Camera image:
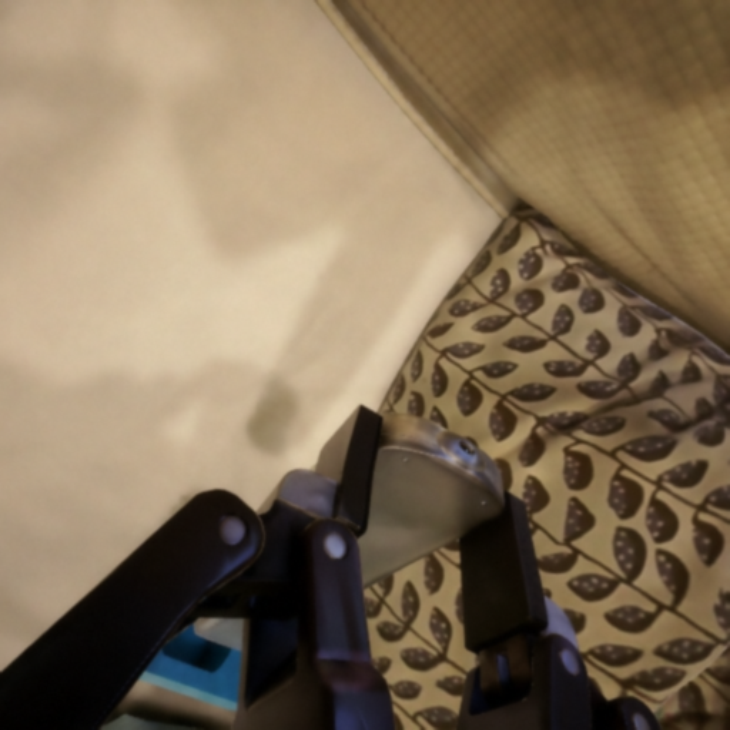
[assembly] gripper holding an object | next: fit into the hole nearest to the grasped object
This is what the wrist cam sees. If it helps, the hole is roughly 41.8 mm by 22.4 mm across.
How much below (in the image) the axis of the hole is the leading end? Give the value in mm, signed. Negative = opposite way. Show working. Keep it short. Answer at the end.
Leading end at [219, 631], hole at [198, 640]
Gap along the axis ≈ 45.0 mm
Pushed straight in, it lands at [176, 635]
Its miss has a component of 7.0 px up in the image
Scale that way ≈ 2.19 px/mm
Offset = 7.0 / 2.19 = 3.2 mm
Answer: -3.2
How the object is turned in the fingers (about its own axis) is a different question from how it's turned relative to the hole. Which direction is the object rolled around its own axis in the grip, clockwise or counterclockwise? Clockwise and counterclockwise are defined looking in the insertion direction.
counterclockwise
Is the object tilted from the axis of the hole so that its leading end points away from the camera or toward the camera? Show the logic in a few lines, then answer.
Leading end at [219, 631]
50 mm back along its center line: [266, 597]
If it were straight, that would be at [282, 626]
The difference has a component of 14.8 px toward the camera
At about 2.09 px/mm, that's 14.8 / 2.09 = 7.1 mm
Its back end leans asin(7.1 / 50) = 8° that way, so its leading end points away from the camera
Answer: away
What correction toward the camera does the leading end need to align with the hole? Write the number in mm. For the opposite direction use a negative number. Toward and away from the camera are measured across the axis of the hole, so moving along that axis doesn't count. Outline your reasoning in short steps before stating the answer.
Leading end at [219, 631], hole at [198, 640]
Gap along the axis ≈ 45.0 mm
Pushed straight in, it lands at [176, 635]
Its miss has a component of 22.8 px toward the camera
Scale that way ≈ 1.81 px/mm
Offset = 22.8 / 1.81 = 12.6 mm
Answer: -12.6
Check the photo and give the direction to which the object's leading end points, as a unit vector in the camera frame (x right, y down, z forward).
[-0.56, 0.60, 0.57]
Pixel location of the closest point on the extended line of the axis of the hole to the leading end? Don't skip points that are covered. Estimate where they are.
[242, 637]
